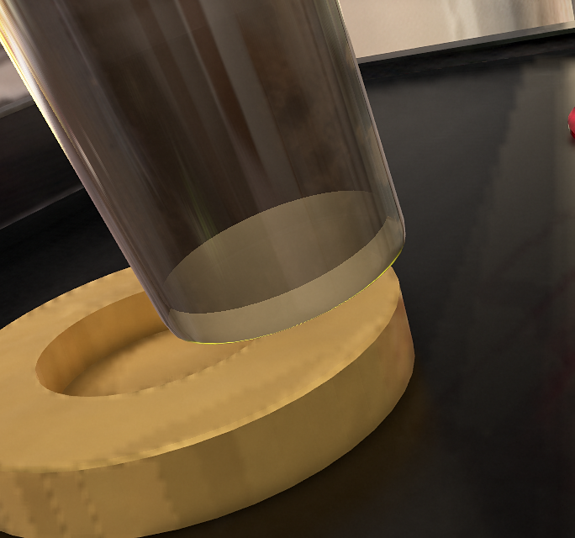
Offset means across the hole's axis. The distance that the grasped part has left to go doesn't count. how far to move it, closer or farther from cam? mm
farther, 5 mm

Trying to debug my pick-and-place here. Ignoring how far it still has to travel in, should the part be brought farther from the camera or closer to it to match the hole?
Farther

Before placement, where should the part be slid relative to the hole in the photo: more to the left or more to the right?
It should be slid more to the left.

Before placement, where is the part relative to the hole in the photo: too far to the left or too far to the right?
It's too far to the right.

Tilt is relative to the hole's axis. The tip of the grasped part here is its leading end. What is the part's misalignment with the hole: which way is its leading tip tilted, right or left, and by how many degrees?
Right, 8 degrees

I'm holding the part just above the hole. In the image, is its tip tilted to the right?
Yes
